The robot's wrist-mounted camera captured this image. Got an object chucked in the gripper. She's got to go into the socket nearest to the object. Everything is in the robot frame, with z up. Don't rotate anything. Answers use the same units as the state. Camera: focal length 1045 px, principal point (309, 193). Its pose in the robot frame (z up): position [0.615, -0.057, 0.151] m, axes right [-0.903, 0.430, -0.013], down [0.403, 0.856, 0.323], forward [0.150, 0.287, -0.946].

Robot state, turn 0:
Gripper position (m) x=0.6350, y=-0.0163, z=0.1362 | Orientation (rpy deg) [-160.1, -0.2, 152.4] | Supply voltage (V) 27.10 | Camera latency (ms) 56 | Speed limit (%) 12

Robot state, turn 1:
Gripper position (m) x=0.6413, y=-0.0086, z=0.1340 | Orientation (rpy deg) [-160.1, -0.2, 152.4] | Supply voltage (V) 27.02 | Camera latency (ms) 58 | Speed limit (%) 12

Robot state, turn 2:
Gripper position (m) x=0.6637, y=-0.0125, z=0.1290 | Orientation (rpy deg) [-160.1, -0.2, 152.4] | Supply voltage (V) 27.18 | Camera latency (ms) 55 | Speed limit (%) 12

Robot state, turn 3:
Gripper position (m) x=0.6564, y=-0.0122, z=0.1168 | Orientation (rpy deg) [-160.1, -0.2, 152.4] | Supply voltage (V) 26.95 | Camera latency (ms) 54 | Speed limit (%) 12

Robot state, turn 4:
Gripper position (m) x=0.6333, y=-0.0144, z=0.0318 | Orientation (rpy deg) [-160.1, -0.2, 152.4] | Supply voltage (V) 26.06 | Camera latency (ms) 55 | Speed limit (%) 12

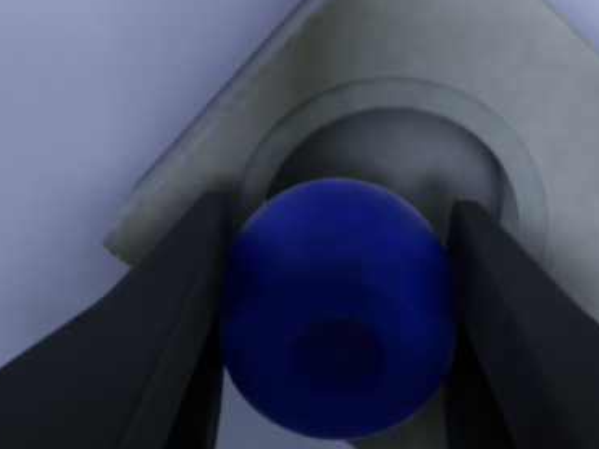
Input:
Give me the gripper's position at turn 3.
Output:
x=0.6564, y=-0.0122, z=0.1168
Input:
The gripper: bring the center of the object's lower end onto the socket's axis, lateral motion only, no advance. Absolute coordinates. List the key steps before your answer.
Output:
Now at x=0.6333, y=-0.0144, z=0.0318
Move by x=-0.0073, y=0.0004, z=0.0000
x: 0.6333 - 0.0073 = 0.6260
y: -0.0144 + 0.0004 = -0.0140
z: 0.0318 + 0.0000 = 0.0318
Answer: x=0.6260, y=-0.0140, z=0.0318
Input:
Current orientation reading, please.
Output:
[-160.1, -0.2, 152.4]
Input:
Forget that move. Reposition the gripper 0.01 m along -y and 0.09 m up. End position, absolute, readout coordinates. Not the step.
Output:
x=0.6333, y=-0.0244, z=0.1218
